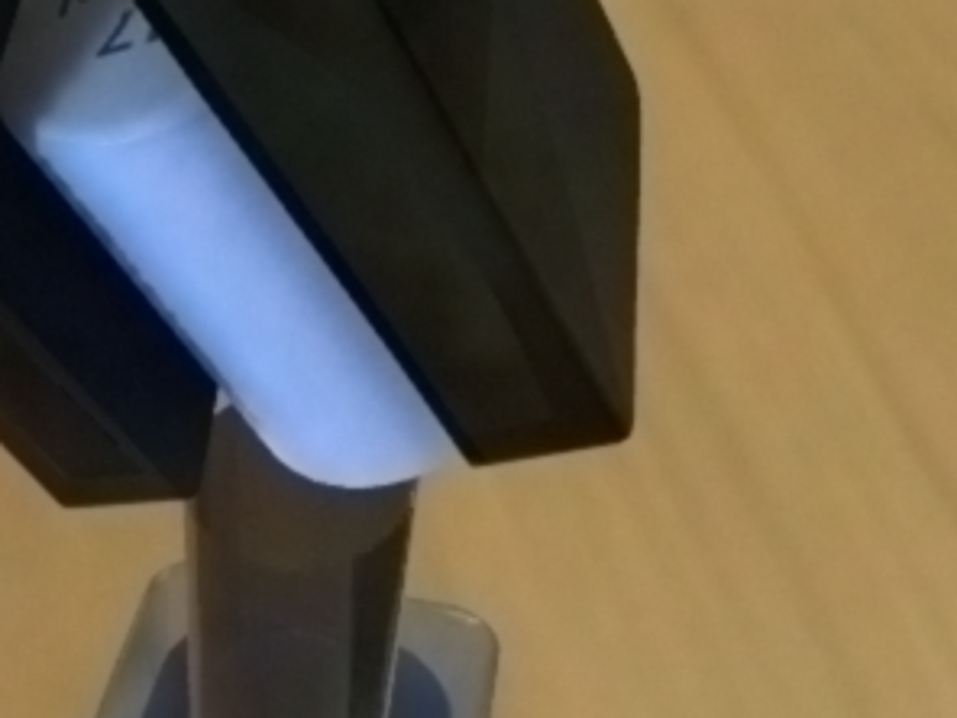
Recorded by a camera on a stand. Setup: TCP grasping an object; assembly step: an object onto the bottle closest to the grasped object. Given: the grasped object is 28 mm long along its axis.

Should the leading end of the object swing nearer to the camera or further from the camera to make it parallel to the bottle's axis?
Nearer
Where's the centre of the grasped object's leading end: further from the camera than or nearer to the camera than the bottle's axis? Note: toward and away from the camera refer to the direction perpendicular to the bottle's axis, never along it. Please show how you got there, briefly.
Leading end at [396, 348], bottle at [299, 472]
Gap along the axis ≈ 7.0 mm
Pushed straight on, it lands at [389, 434]
Its miss has a component of 42.1 px further from the camera
Scale that way ≈ 13.79 px/mm
Offset = 42.1 / 13.79 = 3.1 mm
Final answer: Further
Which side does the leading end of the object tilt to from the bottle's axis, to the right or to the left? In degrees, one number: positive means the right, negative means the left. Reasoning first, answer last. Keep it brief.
Leading end at [396, 348]
10 mm back along its center line: [318, 236]
If it were straight, that would be at [405, 207]
The difference has a component of 85.9 px to the left
At about 20.1 px/mm, that's 85.9 / 20.1 = 4.3 mm
Its back end leans asin(4.3 / 10) = 25° that way, so its leading end points to the right
Final answer: 25
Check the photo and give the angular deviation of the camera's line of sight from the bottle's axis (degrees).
39°
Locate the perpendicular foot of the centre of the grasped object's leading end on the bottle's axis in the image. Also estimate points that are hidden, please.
[301, 387]
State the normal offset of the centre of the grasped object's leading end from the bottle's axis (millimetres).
5.8 mm
